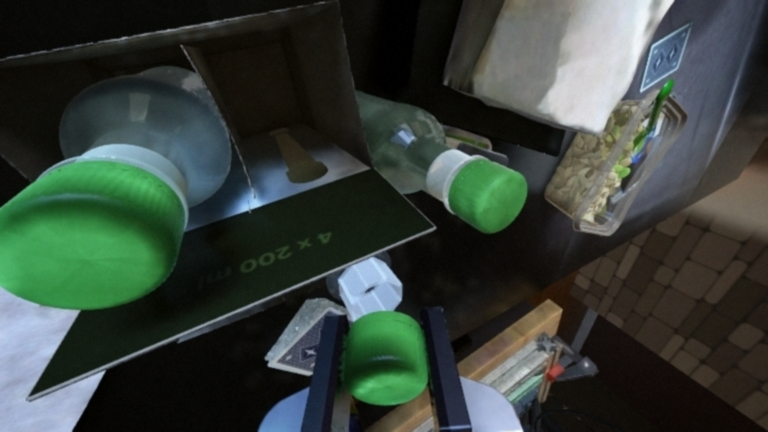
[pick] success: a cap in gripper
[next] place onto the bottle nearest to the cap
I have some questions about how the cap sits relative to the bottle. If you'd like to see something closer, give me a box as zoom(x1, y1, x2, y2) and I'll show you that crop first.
zoom(280, 232, 480, 432)
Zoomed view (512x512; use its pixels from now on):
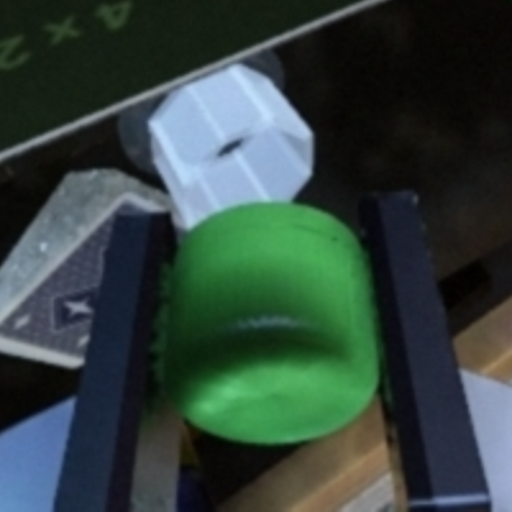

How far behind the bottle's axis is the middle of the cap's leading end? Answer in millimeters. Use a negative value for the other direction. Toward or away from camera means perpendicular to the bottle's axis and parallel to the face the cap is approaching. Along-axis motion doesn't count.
10.0

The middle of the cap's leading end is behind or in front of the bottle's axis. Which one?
behind

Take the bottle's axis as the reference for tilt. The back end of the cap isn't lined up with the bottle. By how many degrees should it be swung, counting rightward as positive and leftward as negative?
+25°

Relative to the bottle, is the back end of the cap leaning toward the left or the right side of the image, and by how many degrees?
Toward the left side, 25 degrees

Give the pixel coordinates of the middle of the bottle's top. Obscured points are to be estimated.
[251, 179]

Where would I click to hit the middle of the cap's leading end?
[269, 265]

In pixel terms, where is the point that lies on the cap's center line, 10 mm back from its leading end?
[270, 336]

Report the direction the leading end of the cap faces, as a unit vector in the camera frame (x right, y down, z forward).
[-0.01, -0.51, 0.86]

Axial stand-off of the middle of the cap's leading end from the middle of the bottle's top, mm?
5.8 mm

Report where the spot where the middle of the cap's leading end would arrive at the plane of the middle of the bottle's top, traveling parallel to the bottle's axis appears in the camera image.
[250, 233]

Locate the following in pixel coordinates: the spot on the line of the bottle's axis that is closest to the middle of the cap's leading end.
[271, 210]
